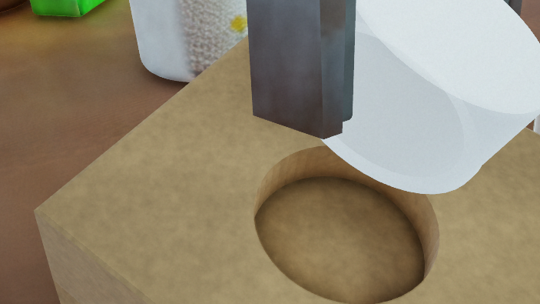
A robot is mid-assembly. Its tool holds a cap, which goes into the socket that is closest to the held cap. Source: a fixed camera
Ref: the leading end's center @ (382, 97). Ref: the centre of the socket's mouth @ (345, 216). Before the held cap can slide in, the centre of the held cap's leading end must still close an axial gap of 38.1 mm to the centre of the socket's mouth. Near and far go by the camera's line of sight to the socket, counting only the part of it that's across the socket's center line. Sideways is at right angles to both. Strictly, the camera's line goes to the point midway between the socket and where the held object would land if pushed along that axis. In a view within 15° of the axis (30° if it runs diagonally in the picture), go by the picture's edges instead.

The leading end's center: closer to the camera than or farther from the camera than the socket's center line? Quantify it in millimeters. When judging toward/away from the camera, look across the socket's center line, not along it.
0.1 mm closer
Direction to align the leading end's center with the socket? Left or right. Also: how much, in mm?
0.0 mm
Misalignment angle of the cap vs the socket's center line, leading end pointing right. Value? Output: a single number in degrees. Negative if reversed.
-18.7
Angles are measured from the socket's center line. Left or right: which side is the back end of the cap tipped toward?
Right
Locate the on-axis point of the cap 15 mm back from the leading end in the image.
(432, 39)
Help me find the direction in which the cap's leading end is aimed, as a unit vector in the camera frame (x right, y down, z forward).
[-0.38, 0.65, 0.66]
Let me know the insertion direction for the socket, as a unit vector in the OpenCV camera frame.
[-0.05, 0.71, 0.70]
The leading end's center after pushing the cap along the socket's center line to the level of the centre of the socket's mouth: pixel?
(345, 217)
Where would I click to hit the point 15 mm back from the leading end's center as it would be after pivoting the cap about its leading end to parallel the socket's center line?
(402, 33)
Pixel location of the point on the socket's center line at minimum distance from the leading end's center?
(383, 96)
